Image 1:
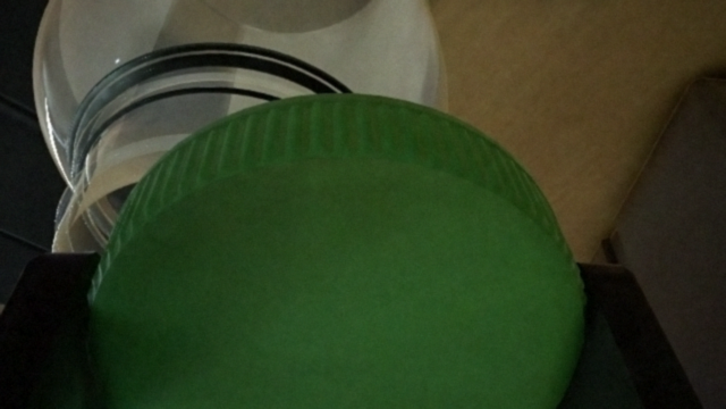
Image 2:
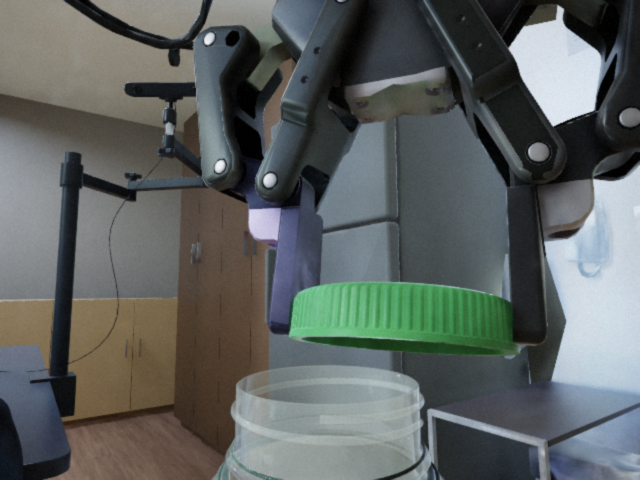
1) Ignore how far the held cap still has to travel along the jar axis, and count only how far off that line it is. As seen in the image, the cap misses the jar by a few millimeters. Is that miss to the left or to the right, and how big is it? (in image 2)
To the right, 19 mm
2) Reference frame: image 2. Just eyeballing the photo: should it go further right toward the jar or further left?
It should go further left.
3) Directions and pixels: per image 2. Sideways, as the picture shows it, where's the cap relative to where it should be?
Too far right
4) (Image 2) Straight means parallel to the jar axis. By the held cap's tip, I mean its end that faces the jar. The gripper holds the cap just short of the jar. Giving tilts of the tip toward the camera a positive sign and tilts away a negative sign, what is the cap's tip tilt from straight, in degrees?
+10°
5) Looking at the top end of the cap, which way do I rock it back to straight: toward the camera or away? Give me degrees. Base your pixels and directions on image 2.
Toward the camera, 10°
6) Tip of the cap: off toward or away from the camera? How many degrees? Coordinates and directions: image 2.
Toward, 10°
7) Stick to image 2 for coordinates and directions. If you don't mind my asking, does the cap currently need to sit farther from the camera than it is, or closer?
closer
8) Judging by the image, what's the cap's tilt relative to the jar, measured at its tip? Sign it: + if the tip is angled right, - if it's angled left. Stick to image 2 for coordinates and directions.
-4°
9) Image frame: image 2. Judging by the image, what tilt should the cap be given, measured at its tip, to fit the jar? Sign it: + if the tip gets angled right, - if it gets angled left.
4°
